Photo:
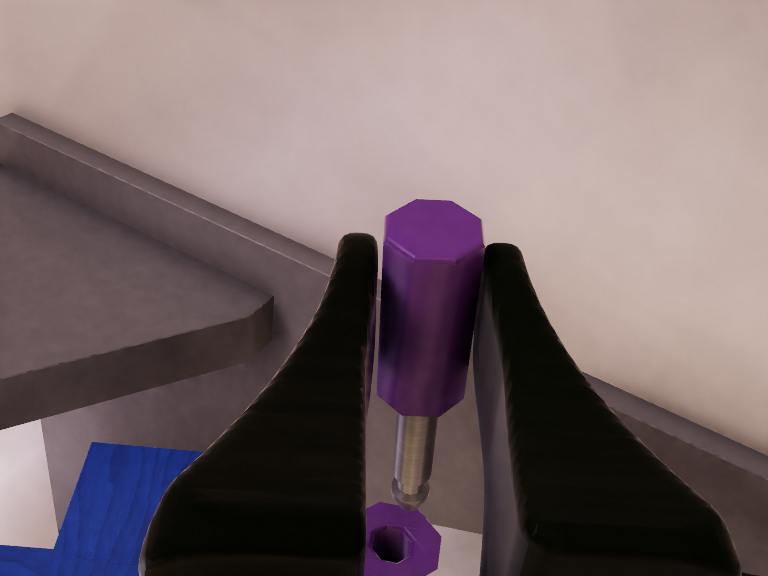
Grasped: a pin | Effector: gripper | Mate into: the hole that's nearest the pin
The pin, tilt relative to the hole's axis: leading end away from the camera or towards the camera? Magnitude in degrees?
Away, 7 deg
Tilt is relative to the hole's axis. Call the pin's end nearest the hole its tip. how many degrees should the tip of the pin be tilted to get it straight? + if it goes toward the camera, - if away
+7°
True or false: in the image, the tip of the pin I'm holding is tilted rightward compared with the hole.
True
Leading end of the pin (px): (409, 503)
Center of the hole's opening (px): (392, 543)
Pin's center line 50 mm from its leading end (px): (424, 339)
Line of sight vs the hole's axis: 39 deg
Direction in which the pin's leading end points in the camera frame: [-0.04, 0.74, 0.67]
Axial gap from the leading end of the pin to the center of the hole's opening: 14.0 mm
